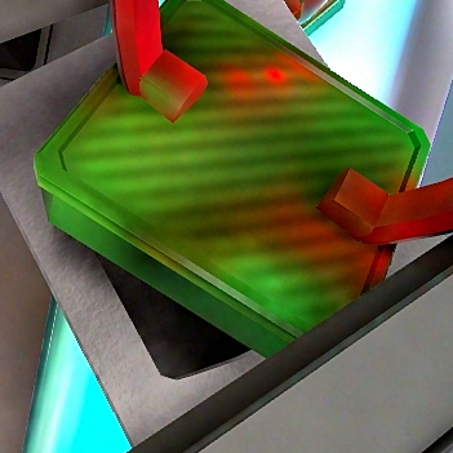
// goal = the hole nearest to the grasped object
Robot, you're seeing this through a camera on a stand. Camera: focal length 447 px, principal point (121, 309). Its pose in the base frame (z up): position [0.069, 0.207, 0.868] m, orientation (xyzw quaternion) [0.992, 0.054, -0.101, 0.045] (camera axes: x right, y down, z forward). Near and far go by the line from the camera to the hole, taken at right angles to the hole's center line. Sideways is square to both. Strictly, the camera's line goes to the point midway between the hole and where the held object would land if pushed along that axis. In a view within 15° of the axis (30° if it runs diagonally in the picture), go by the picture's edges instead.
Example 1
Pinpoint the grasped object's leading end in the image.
(227, 189)
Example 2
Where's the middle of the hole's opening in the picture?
(214, 202)
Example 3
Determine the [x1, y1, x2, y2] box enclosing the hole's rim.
[31, 28, 410, 402]
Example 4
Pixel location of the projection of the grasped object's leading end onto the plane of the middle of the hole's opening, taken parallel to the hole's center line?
(217, 209)
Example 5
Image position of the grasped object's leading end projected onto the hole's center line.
(222, 182)
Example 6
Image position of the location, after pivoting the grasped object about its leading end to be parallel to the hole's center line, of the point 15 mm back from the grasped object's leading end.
(253, 135)
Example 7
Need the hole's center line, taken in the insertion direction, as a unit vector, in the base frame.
[-0.15, -0.26, -0.95]
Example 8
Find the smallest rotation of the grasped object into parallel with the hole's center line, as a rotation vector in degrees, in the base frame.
[10, -12, 2]
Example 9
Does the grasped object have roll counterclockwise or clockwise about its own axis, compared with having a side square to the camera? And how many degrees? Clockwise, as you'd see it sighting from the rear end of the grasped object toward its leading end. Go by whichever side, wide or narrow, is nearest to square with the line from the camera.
6° counterclockwise
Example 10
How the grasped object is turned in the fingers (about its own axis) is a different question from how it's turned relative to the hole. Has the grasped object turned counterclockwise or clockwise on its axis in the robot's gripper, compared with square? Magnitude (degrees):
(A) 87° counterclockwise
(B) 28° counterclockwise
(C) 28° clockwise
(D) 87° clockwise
B
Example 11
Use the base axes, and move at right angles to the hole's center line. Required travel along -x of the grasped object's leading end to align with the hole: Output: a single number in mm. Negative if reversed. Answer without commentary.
0.8
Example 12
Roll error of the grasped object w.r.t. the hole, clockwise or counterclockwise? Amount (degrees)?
31° counterclockwise
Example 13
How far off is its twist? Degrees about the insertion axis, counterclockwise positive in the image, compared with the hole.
+31
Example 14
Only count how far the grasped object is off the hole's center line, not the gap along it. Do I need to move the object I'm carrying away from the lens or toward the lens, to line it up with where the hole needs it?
I need to move it away from the lens.
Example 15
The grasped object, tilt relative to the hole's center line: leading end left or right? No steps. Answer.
Left
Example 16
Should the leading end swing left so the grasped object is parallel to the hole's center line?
No
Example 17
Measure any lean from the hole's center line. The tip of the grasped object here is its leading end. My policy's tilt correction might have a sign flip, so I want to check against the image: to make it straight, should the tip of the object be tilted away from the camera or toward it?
The tip should be tilted away from the camera.
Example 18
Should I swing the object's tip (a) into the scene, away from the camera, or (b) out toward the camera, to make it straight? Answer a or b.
a
